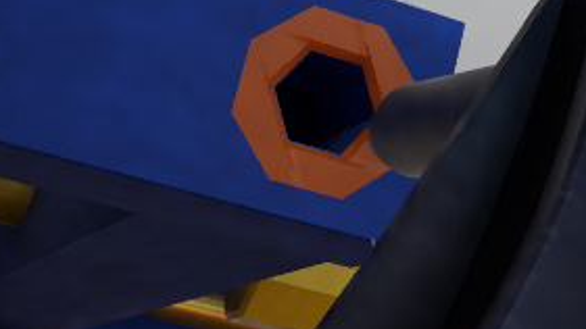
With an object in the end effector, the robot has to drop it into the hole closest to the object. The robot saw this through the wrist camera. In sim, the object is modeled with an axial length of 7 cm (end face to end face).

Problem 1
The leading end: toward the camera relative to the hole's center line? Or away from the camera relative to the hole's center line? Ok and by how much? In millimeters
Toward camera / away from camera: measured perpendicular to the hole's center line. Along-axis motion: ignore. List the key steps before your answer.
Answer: Leading end at (393, 134), hole at (328, 101)
Gap along the axis ≈ 26.1 mm
Pushed straight in, it lands at (316, 166)
Its miss has a component of 37.6 px toward the camera
Scale that way ≈ 8.01 px/mm
Offset = 37.6 / 8.01 = 4.7 mm
Final answer: 4.7 mm toward
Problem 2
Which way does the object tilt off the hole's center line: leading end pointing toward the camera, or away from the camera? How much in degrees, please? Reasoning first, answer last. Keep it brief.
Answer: If it were straight, the object would be seen about 22° from end-on
It's seen about 28° from end-on
Its tail end leans 28 - 22 = 6° away from the camera, so its leading end points toward the camera
Final answer: 6° toward
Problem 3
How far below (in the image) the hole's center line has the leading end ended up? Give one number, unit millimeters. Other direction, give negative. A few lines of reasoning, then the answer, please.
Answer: Leading end at (393, 134), hole at (328, 101)
Gap along the axis ≈ 26.1 mm
Pushed straight in, it lands at (316, 166)
Its miss has a component of 54.3 px down in the image
Scale that way ≈ 8.29 px/mm
Offset = 54.3 / 8.29 = 6.6 mm
Final answer: 6.6
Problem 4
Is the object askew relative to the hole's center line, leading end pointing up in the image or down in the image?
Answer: Up
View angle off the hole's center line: 21°
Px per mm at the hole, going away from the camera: 7.9
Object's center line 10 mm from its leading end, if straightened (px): (427, 120)
